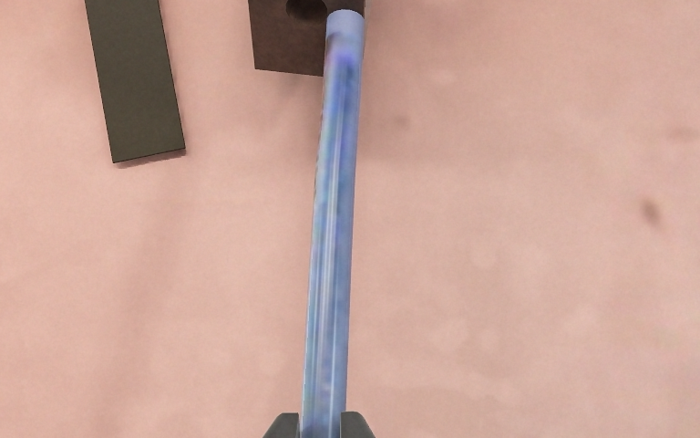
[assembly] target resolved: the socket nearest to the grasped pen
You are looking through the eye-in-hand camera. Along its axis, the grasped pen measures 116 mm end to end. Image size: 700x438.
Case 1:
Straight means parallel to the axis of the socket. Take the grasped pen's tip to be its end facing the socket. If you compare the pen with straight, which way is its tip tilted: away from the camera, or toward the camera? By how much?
Toward the camera, 13 degrees

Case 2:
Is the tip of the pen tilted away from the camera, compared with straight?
No

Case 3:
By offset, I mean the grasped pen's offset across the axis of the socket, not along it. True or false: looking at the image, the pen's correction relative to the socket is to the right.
False

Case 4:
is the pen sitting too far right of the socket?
yes

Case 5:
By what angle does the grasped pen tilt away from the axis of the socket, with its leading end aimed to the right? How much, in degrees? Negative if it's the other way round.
-6

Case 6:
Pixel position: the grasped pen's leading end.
[345, 21]

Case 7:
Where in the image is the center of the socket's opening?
[306, 10]

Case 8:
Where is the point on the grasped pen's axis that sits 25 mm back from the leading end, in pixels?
[339, 132]

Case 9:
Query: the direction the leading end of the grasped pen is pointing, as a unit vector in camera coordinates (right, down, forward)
[0.04, -0.94, 0.35]

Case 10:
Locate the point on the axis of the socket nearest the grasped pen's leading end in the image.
[305, 14]

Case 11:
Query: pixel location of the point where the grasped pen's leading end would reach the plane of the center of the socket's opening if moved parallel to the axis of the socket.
[346, 17]

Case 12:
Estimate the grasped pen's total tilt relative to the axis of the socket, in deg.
14
